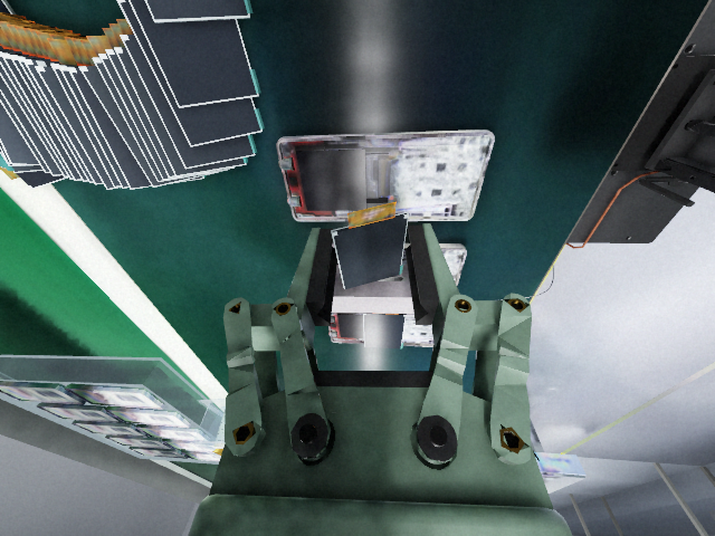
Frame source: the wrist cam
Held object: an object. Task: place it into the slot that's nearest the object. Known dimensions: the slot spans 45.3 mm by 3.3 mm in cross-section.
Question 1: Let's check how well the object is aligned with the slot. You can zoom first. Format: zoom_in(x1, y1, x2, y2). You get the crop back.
zoom_in(330, 200, 460, 330)
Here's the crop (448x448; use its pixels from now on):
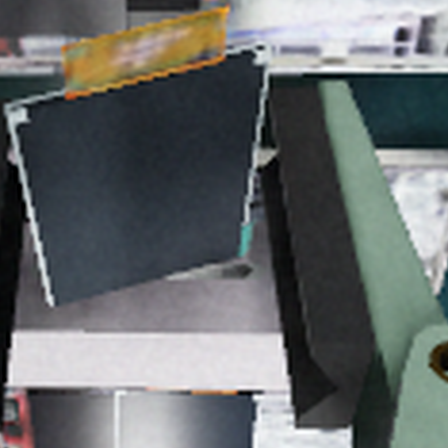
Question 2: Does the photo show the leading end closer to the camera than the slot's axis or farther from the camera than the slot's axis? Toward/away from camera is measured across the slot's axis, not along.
closer
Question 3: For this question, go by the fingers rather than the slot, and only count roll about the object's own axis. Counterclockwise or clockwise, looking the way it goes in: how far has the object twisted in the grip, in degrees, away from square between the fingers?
counterclockwise, 16.2 degrees
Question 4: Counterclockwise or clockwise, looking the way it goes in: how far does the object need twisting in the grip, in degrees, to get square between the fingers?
clockwise, 16.2 degrees
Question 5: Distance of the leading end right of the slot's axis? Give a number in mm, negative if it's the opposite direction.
0.6
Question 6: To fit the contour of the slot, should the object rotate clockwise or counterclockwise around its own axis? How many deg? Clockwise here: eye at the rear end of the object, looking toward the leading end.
clockwise, 18.0°
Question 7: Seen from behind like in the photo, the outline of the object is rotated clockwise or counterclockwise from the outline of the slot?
counterclockwise
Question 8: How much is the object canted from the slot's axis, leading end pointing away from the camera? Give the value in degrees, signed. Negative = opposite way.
-8.9
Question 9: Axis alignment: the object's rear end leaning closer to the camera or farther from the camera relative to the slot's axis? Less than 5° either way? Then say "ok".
farther
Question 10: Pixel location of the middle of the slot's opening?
(147, 270)
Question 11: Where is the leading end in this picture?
(150, 278)
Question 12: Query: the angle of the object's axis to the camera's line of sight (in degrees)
30.6°
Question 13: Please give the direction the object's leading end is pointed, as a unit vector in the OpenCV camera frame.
[0.08, 0.55, 0.83]
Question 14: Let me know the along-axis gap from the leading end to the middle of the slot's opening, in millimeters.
1.8 mm
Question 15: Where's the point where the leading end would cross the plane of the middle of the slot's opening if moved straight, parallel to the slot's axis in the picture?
(150, 281)
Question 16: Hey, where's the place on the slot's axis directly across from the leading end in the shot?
(147, 267)
